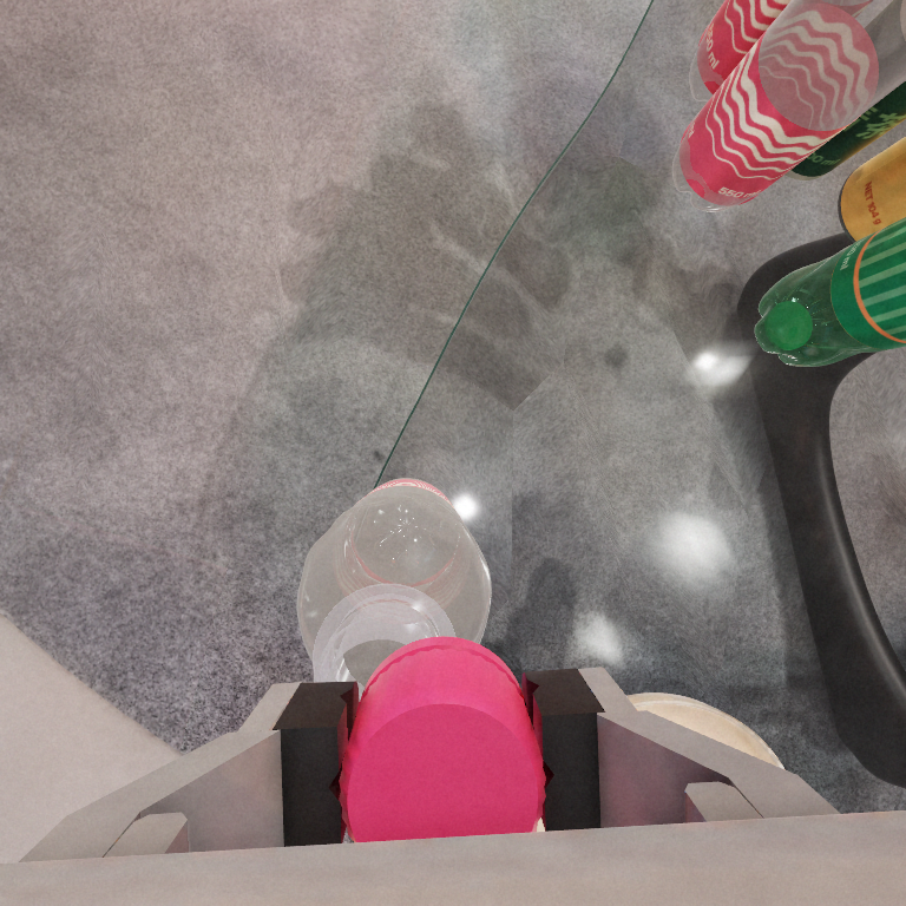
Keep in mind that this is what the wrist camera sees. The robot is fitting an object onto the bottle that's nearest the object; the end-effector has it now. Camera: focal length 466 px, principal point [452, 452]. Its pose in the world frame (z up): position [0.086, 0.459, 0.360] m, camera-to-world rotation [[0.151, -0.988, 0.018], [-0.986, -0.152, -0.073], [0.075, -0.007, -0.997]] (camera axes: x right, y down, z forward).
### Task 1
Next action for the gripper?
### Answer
Tilt the object's tail end 3° right, pivoting on its leading end. Shift the object 11.7 mm left and 2.3 mm to the near side. Then push it straight on.
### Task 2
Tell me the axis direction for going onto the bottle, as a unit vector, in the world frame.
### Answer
[0.00, 0.00, -1.00]
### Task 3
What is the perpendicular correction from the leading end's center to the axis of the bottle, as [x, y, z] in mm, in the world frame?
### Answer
[0.9, 11.9, 0.0]
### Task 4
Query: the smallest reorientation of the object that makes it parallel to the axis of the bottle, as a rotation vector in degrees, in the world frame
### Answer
[3, 1, 0]
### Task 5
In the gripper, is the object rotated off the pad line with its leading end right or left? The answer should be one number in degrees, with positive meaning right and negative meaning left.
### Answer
0
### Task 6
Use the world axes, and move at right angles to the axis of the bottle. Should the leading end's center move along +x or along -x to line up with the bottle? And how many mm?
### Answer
0.9 mm +x
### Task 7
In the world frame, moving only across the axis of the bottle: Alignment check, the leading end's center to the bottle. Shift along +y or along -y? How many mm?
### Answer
11.9 mm +y
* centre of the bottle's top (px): [380, 696]
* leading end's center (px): [442, 721]
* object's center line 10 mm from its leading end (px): [442, 756]
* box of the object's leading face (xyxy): [357, 636, 526, 806]
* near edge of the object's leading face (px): [444, 636]
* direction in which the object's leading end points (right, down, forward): [-0.03, 0.00, 1.00]
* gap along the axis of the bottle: 4.6 mm
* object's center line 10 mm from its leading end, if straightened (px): [445, 756]
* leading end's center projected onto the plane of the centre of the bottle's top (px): [441, 707]
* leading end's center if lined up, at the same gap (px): [378, 709]
